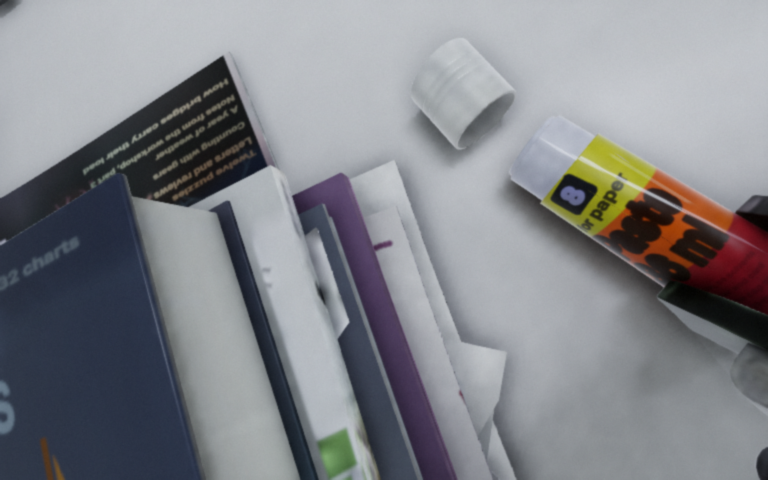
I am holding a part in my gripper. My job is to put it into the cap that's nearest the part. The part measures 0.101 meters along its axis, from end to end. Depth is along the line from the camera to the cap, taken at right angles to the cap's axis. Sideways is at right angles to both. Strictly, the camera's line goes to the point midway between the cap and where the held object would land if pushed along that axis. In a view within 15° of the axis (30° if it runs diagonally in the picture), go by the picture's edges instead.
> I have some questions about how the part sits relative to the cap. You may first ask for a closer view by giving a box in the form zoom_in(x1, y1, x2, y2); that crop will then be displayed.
zoom_in(358, 0, 768, 410)
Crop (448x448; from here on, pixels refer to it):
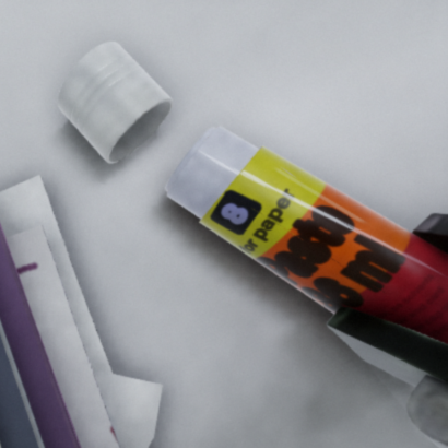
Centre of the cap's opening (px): (139, 133)
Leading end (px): (187, 159)
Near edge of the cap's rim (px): (130, 125)
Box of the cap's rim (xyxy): [108, 101, 171, 161]
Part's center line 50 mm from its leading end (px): (328, 248)
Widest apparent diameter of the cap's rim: 85 px
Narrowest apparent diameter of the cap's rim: 21 px
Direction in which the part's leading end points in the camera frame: [-0.74, -0.62, 0.27]
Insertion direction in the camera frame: [-0.59, -0.78, 0.20]
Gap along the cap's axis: 18 mm
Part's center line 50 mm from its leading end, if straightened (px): (296, 274)
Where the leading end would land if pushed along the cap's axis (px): (152, 122)
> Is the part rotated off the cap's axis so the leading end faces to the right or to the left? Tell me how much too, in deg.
Left, 13°
